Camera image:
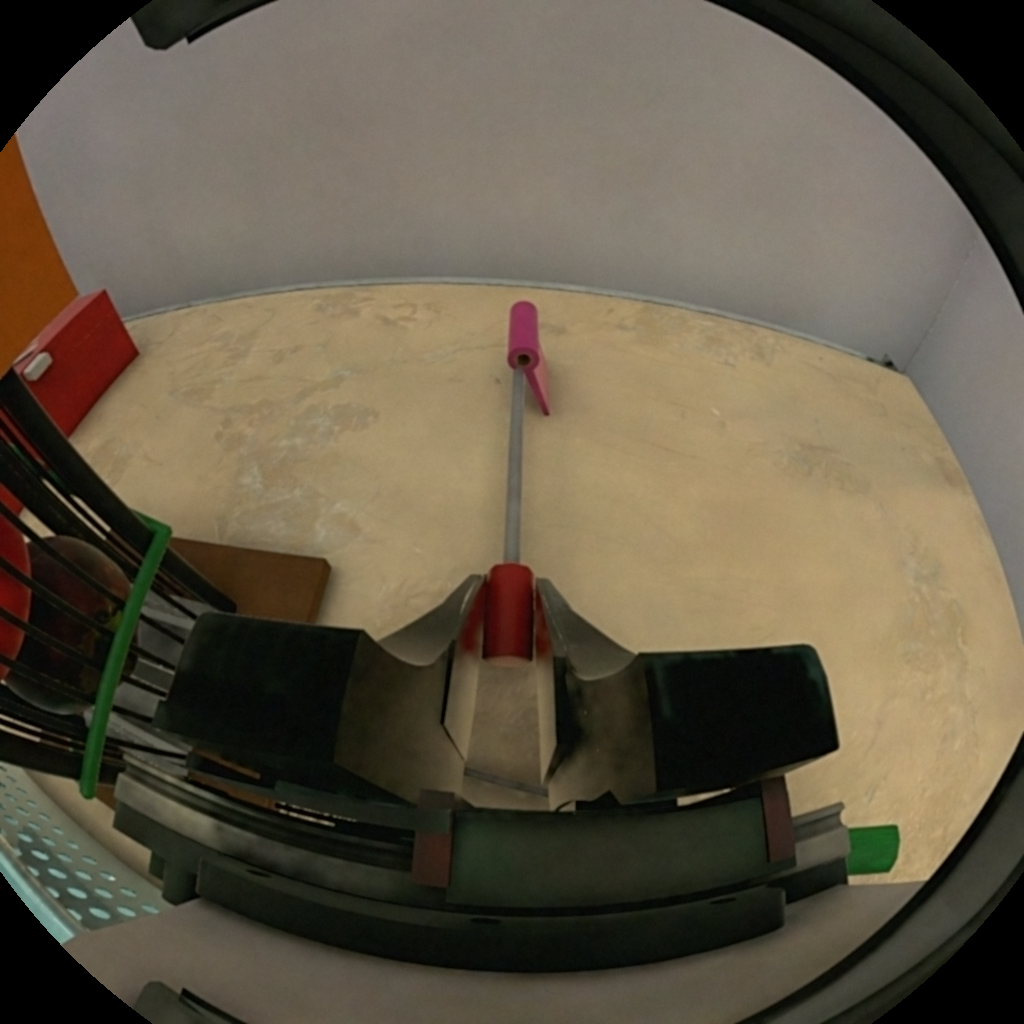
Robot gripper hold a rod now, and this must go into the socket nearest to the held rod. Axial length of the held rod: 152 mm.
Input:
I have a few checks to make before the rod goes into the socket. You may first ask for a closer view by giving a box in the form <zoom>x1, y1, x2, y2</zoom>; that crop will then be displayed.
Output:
<zoom>460, 320, 560, 420</zoom>
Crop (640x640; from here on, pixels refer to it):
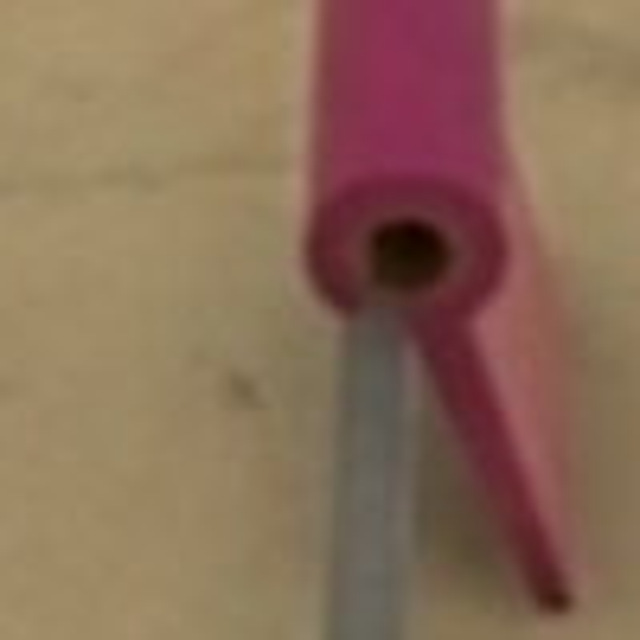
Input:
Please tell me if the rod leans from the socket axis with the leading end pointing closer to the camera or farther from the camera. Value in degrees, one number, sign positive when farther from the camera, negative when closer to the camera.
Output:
-0.4
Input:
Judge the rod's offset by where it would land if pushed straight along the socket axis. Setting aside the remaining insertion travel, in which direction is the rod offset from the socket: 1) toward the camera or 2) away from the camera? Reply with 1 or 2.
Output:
2
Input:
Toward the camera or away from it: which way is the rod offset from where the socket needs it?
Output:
Away
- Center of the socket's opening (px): (406, 256)
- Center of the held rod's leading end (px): (377, 303)
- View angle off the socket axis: 35.8°
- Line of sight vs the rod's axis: 37.2°
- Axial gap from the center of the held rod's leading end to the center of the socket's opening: 1.4 mm
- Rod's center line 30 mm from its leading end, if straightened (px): (372, 538)
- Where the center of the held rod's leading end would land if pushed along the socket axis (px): (377, 293)
